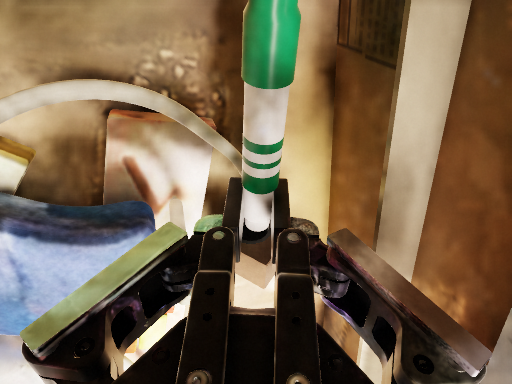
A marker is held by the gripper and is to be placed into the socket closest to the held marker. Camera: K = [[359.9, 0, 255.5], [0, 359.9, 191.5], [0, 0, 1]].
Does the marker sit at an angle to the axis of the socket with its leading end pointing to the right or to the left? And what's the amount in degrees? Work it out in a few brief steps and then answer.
Leading end at (257, 222)
50 mm back along its center line: (262, 145)
If it were straight, that would be at (260, 146)
The difference has a component of 2.2 px to the right
At about 2.31 px/mm, that's 2.2 / 2.31 = 1.0 mm
Its tail end leans asin(1.0 / 50) = 1° that way, so its leading end points to the left
Final answer: 1 degree left
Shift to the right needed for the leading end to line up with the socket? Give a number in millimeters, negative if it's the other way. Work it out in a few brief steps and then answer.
Leading end at (257, 222), socket at (251, 226)
Gap along the axis ≈ 1.9 mm
Pushed straight in, it lands at (256, 224)
Its miss has a component of 5.8 px to the right
Scale that way ≈ 1.88 px/mm
Offset = 5.8 / 1.88 = 3.1 mm
Final answer: -3.1
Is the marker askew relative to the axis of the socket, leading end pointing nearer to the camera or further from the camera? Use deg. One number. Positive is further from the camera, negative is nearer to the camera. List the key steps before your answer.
If it were straight, the marker would be seen about 41° from end-on
It's seen about 41° from end-on
Its tail end leans 41 - 41 = 0°
Final answer: 0
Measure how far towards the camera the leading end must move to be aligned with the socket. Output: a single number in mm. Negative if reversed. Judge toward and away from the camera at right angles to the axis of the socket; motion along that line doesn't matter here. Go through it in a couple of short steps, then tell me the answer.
Leading end at (257, 222), socket at (251, 226)
Gap along the axis ≈ 1.9 mm
Pushed straight in, it lands at (256, 224)
Its miss has a component of 2.5 px further from the camera
Scale that way ≈ 1.45 px/mm
Offset = 2.5 / 1.45 = 1.7 mm
Final answer: 1.7
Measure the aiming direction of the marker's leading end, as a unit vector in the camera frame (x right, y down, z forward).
[-0.05, 0.72, 0.70]
